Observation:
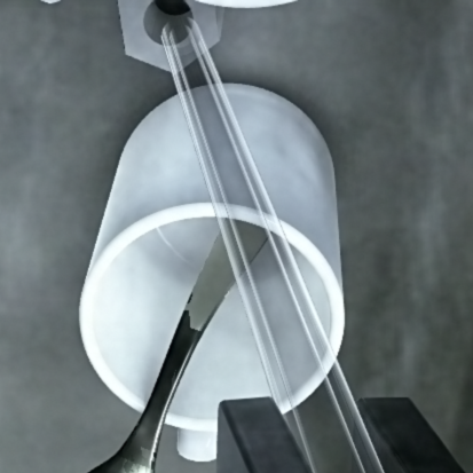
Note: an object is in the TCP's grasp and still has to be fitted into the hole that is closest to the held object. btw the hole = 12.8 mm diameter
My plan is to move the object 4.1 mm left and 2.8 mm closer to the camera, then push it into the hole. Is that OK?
No. Swing the object's tail end 9° left and 5° farther from the camera, pivoting on its leading end. Then make that move, and push it straight in.

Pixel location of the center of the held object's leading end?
(180, 36)

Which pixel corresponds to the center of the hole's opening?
(168, 21)

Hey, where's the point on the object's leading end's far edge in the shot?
(176, 55)

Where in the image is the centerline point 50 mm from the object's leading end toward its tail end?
(202, 96)

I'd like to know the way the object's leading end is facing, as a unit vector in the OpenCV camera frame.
[0.02, -0.55, 0.84]

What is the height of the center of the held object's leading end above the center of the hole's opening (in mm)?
1.0 mm

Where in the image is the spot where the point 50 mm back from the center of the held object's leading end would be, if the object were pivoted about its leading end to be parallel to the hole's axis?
(164, 107)
